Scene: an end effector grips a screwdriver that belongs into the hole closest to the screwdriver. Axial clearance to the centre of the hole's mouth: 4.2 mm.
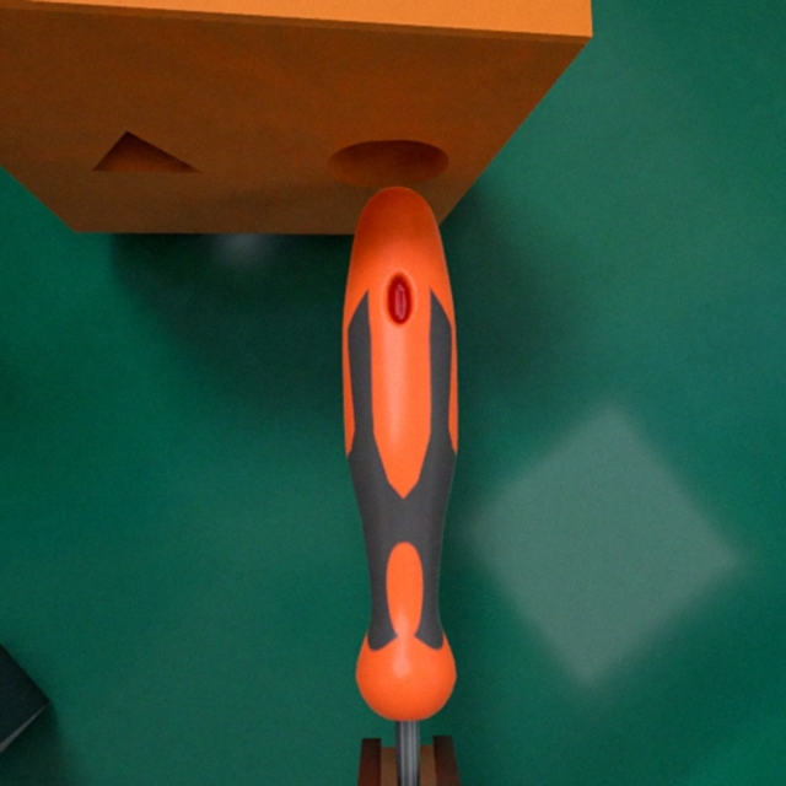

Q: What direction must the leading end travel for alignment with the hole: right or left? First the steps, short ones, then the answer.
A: Leading end at [396, 192], hole at [387, 165]
Gap along the axis ≈ 4.2 mm
Pushed straight in, it lands at [395, 173]
Its miss has a component of 7.7 px right
Scale that way ≈ 4.43 px/mm
Offset = 7.7 / 4.43 = 1.7 mm
So: left
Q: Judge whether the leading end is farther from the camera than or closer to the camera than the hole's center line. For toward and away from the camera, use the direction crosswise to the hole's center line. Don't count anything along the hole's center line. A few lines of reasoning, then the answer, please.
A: Leading end at [396, 192], hole at [387, 165]
Gap along the axis ≈ 4.2 mm
Pushed straight in, it lands at [395, 173]
Its miss has a component of 8.3 px farther from the camera
Scale that way ≈ 1.69 px/mm
Offset = 8.3 / 1.69 = 4.9 mm
So: farther
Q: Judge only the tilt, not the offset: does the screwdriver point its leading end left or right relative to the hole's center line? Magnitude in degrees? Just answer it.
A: 1 degree right
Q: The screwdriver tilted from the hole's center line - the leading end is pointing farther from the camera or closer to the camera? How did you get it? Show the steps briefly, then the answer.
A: If it were straight, the screwdriver would be seen about 71° from end-on
It's seen about 59° from end-on
Its back end leans 71 - 59 = 12° closer to the camera, so its leading end points farther from the camera
So: farther
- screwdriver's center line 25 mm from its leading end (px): [398, 294]
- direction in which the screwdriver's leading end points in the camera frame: [-0.02, -0.97, 0.23]
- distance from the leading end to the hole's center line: 5.2 mm
